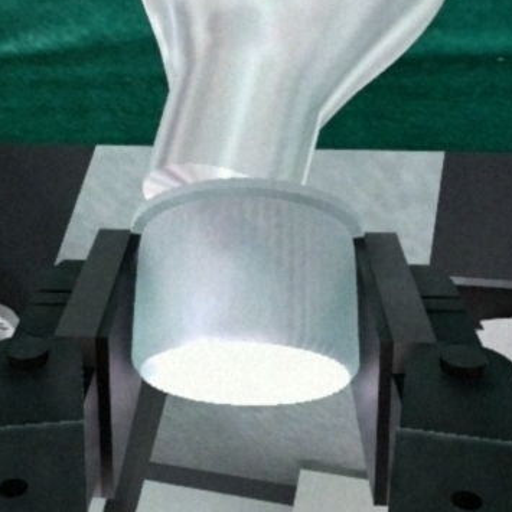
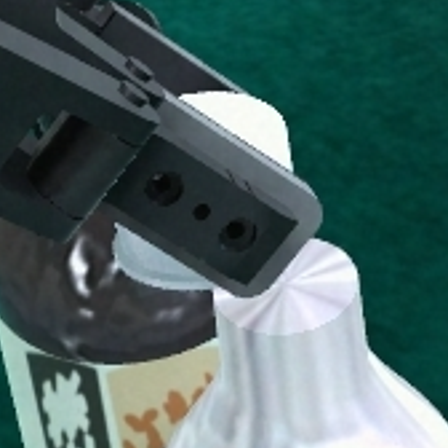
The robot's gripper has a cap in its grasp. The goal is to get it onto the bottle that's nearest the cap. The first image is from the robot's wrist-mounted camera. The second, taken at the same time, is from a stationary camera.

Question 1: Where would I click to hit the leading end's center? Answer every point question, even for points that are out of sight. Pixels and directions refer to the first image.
(246, 230)

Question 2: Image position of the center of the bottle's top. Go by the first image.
(218, 207)

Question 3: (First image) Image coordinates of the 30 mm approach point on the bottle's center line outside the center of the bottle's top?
(171, 382)

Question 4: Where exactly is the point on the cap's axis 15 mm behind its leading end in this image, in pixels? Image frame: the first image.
(245, 327)

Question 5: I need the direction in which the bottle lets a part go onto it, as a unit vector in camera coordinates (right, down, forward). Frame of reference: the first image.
[0.24, -0.82, 0.52]

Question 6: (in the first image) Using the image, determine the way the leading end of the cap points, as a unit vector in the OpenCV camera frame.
[0.04, -0.85, 0.53]

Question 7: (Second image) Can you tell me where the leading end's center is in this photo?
(210, 240)

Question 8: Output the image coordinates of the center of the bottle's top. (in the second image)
(285, 283)

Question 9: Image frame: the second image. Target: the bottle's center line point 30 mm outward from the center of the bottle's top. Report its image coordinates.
(271, 152)

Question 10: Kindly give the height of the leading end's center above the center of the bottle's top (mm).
8

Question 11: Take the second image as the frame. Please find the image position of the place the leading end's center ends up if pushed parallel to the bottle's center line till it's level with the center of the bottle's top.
(214, 275)

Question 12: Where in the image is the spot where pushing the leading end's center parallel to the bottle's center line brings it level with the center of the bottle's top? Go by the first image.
(258, 182)

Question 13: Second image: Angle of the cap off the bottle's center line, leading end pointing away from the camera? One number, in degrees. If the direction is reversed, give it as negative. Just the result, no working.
-12

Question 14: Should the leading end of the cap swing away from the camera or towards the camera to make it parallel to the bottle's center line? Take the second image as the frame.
Away

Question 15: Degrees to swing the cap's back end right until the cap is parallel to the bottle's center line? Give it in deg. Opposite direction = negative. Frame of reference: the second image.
+1

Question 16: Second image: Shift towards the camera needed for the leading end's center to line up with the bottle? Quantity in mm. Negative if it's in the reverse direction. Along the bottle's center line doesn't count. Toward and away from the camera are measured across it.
+4

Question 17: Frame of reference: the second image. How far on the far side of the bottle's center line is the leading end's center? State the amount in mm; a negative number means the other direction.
+4

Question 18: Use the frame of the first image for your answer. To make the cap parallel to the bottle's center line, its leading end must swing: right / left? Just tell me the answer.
Right

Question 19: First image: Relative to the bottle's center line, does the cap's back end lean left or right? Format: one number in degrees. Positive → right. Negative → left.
+12
